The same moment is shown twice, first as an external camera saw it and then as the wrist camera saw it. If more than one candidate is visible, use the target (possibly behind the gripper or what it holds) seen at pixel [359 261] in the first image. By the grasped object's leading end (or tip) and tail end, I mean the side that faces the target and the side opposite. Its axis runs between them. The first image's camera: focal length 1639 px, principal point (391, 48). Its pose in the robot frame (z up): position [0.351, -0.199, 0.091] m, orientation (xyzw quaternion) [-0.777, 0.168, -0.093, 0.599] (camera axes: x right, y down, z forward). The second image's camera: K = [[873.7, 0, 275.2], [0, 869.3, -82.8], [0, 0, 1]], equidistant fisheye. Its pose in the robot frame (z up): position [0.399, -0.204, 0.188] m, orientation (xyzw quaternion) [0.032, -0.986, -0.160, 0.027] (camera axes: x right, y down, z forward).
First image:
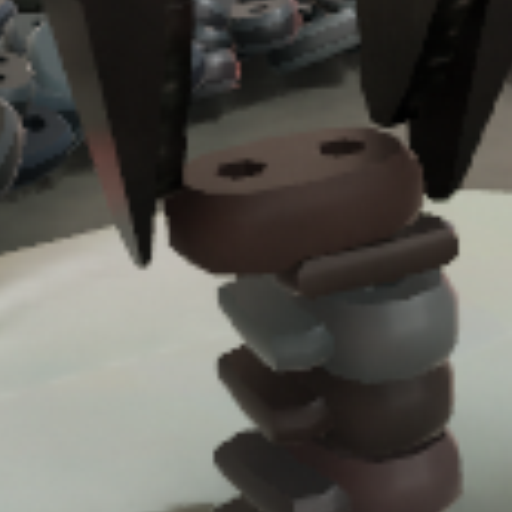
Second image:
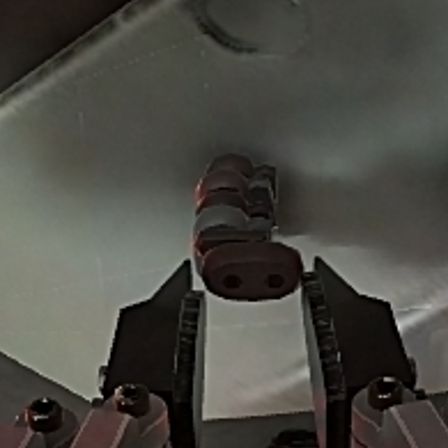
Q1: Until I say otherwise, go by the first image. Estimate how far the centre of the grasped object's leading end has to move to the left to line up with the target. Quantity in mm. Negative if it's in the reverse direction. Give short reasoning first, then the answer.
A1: Leading end at (297, 237), target at (359, 261)
Gap along the axis ≈ 4.7 mm
Pushed straight on, it lands at (301, 288)
Its miss has a component of 59.2 px to the left
Scale that way ≈ 11.55 px/mm
Offset = 59.2 / 11.55 = 5.1 mm
Answer: -5.1
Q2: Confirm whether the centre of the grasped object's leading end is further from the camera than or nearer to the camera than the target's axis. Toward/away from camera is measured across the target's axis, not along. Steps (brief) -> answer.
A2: The first image: leading end at (297, 237), target at (359, 261)
The second image: leading end at (252, 260), target at (222, 256)
Let g be the gap along the axis, d the offset away from the first image's camera, and s the offset to the right in the first image
s ≈ -5.1 mm
In the first image it looks 2.3 mm out along the axis: 0.92 g + 0.39 d + 0.01 s = 2.3
In the second image it looks 0.8 mm out along the axis: 0.65 g + 0.71 d - 0.26 s = 0.8
Solving: g = 4.7 mm, d = -5.0 mm
Answer: Nearer
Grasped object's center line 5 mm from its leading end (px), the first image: (293, 183)
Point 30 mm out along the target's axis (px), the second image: (221, 351)
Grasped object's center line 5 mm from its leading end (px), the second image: (253, 275)
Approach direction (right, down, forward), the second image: [-0.04, -0.32, 0.95]
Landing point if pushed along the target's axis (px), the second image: (251, 247)
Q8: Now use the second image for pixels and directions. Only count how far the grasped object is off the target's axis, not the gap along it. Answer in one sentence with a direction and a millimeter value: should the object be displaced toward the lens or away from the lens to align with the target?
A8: It should be displaced 2.8 mm away from the lens.
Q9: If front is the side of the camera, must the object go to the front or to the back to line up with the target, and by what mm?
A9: To the back, 2.8 mm.
